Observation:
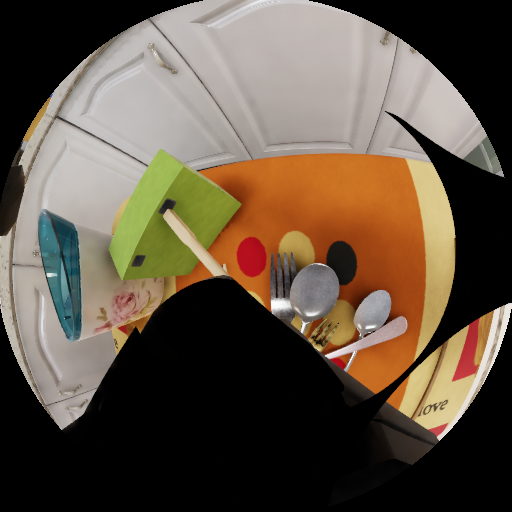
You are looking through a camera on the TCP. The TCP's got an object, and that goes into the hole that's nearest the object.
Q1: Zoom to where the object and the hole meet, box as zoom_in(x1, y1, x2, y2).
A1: zoom_in(120, 160, 220, 260)
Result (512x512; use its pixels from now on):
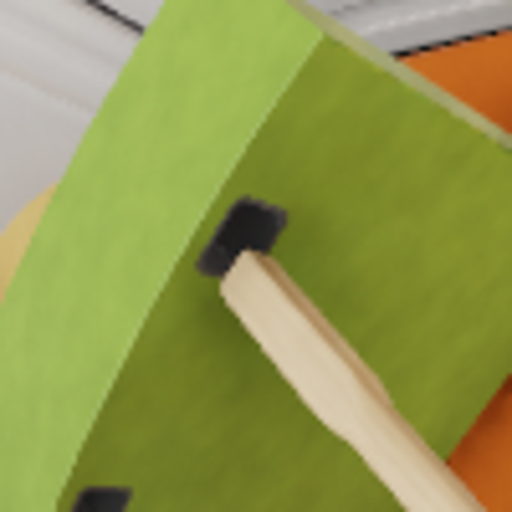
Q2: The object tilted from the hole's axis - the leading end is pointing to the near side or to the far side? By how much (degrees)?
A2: 0.4° to the near side
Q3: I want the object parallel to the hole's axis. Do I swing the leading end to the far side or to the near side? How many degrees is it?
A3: 0.4° to the far side
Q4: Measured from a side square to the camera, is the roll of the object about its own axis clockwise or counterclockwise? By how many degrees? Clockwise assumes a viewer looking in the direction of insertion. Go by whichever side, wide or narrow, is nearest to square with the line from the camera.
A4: Unclear from this view: somewhere between 21.0° counterclockwise and 52.0° counterclockwise. I'd look again from closer, or from another side.
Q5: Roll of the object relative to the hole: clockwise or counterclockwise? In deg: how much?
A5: Unclear from this view: probably between 11.0° clockwise and 20.0° counterclockwise. I'd look again from closer, or from another side.
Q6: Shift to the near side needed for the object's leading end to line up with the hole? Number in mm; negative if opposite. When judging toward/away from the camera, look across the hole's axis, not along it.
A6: 1.8
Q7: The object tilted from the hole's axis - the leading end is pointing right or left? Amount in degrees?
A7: 0.2° left
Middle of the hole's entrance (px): (243, 241)
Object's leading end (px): (243, 271)
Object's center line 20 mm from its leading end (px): (320, 364)
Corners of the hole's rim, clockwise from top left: (239, 199), (286, 216), (246, 280), (198, 267)
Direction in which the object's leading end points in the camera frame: [-0.70, -0.66, 0.26]
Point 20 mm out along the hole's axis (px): (318, 331)
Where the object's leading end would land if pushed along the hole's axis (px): (235, 261)
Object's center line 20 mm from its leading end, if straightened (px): (319, 364)
